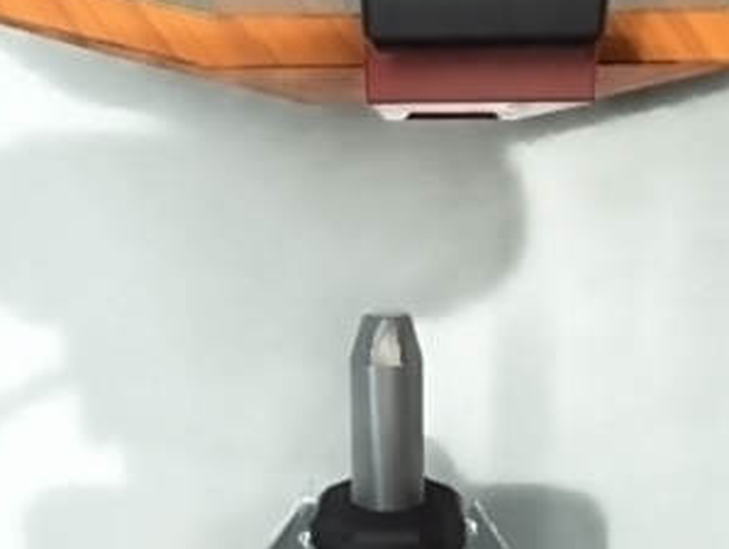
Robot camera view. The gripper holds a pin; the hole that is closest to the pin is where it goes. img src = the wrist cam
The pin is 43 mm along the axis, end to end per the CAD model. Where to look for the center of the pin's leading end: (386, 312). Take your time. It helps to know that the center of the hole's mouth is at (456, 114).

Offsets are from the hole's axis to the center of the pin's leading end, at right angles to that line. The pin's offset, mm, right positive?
-7.7 mm
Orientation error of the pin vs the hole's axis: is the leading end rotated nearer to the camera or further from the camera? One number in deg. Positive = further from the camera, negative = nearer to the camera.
2
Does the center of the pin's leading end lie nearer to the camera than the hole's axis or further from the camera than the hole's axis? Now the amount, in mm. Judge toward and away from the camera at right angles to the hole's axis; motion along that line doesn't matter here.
Can't tell exactly from this view: somewhere between 5.0 mm nearer and 15.0 mm further. A closer look or another angle would help.
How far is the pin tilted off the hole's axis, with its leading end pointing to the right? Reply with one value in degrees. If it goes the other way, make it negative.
0
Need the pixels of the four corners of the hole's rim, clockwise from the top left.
(406, 112), (523, 110), (494, 116), (407, 118)
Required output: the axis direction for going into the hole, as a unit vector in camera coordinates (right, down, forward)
[-0.02, -0.99, -0.15]
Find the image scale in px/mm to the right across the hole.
9.7
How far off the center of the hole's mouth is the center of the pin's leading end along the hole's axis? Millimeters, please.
21.1 mm
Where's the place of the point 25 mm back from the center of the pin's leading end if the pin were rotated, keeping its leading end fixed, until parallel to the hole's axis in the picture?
(389, 526)
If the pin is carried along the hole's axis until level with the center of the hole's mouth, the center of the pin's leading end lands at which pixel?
(383, 116)
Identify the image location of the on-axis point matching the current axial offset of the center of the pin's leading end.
(457, 315)
